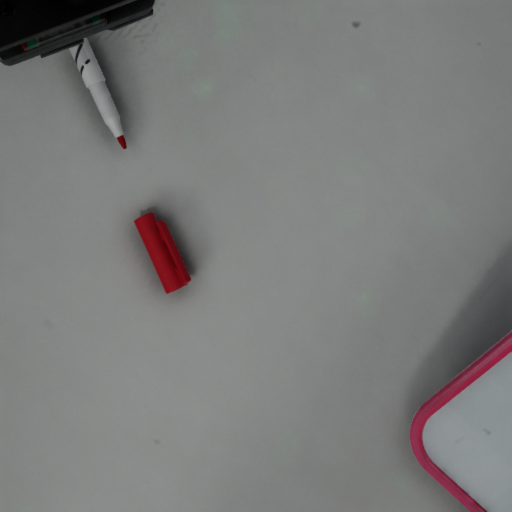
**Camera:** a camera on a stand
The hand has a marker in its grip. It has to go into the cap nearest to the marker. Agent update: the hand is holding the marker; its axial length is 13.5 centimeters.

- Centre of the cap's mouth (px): [143, 216]
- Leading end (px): [125, 148]
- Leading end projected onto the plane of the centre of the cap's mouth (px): [154, 210]
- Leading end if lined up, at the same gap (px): [114, 154]
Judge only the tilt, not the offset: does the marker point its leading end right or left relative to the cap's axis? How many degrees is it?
Left, 1°
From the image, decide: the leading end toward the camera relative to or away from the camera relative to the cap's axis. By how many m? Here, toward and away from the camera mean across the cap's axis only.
Can't tell exactly from this view: somewhere between 0.008 m toward and 0.010 m away. I'd look again from closer, or from another side.
